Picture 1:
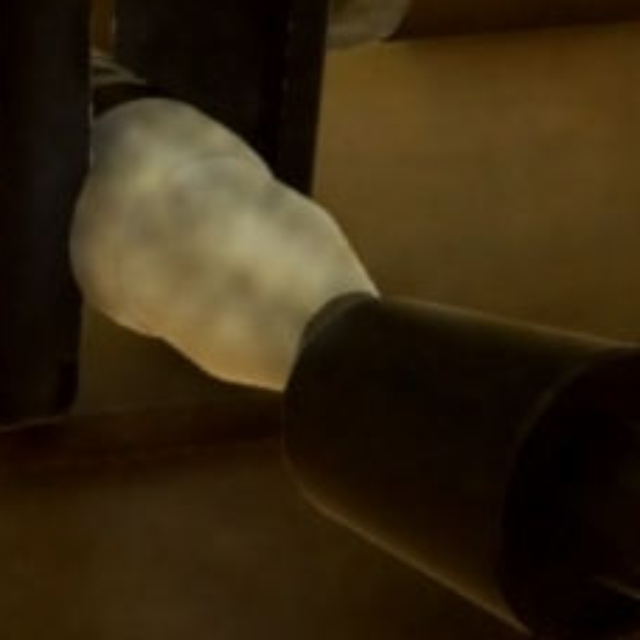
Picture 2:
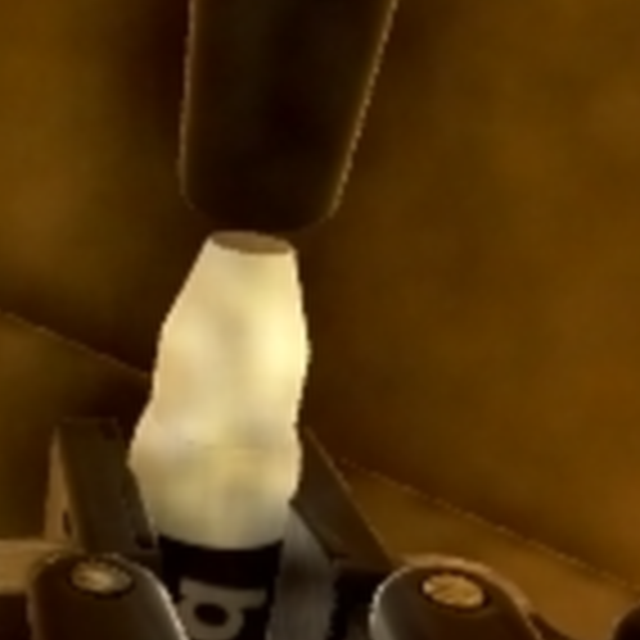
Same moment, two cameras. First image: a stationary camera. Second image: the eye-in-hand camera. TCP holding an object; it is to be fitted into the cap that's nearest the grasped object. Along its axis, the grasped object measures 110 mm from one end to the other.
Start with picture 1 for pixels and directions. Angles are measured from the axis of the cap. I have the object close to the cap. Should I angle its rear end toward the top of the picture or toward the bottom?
Bottom

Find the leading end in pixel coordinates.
(344, 345)

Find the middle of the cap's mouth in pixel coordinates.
(371, 407)

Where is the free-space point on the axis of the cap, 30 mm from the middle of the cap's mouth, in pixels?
(135, 316)

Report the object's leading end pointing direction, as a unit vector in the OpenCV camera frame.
[0.51, 0.33, -0.79]

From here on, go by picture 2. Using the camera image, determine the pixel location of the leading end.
(251, 243)

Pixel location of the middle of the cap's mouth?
(256, 194)

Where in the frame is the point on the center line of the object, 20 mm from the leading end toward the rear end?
(218, 433)

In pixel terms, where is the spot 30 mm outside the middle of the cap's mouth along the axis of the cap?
(211, 448)

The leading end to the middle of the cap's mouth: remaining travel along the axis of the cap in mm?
4 mm

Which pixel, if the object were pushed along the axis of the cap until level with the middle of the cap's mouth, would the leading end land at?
(257, 209)

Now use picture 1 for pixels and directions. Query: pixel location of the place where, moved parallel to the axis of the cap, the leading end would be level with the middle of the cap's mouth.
(377, 357)
